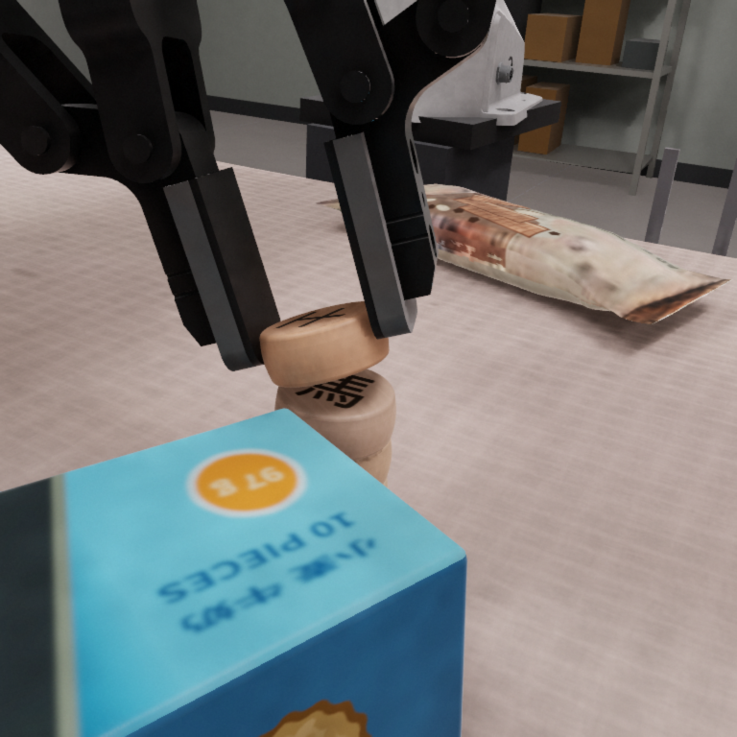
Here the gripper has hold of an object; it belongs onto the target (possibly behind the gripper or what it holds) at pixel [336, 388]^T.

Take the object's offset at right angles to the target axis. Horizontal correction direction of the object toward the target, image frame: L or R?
R

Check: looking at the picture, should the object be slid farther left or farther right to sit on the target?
Farther right

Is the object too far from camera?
No

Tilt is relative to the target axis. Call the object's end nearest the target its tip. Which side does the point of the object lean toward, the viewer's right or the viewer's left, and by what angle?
The viewer's right, 17°

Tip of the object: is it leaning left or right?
Right.

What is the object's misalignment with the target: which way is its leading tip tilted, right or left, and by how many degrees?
Right, 17 degrees

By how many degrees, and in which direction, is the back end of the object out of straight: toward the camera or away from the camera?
13°, away from the camera

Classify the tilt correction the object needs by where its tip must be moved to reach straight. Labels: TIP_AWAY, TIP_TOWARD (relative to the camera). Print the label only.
TIP_AWAY

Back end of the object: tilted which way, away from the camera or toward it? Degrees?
Away from the camera, 13°
